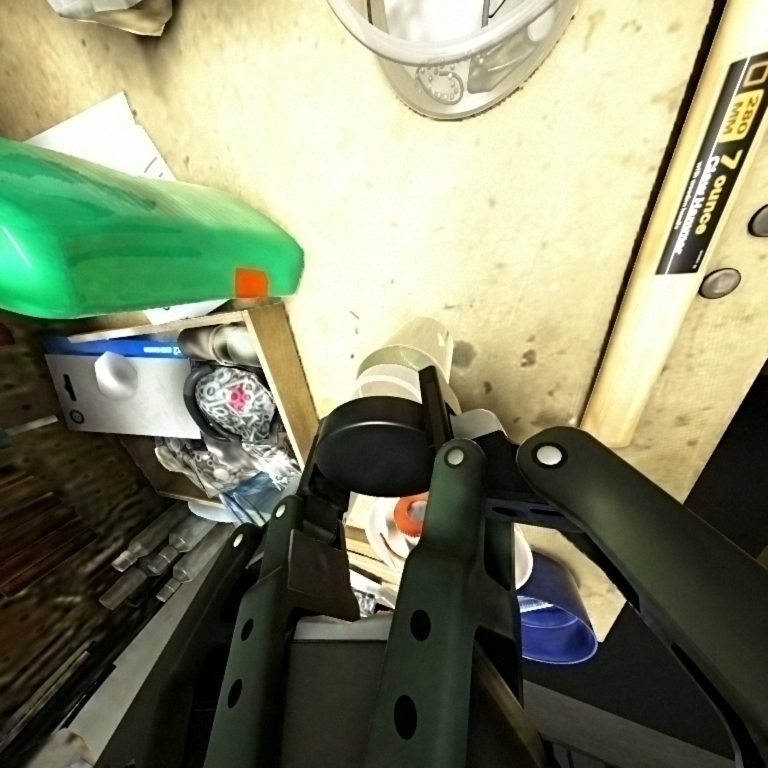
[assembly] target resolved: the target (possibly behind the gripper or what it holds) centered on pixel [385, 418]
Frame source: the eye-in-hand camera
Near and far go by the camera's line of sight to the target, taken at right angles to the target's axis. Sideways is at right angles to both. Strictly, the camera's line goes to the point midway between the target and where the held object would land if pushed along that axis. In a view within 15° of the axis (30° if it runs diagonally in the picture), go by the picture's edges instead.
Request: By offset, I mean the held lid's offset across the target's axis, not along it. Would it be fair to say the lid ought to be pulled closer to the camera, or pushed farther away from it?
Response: pulled

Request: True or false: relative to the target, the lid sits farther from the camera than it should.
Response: True

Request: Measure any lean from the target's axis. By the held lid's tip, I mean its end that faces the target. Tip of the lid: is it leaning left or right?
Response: Left.

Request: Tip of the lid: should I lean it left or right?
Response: Right.

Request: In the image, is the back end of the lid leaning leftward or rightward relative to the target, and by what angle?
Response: Rightward, 17°

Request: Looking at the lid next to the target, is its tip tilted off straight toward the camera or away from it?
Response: Its tip is tilted off toward the camera.

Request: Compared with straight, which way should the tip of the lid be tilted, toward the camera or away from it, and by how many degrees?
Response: Away from the camera, 9°

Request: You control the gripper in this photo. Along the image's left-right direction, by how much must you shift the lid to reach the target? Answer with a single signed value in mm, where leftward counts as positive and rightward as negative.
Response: +3.7 mm
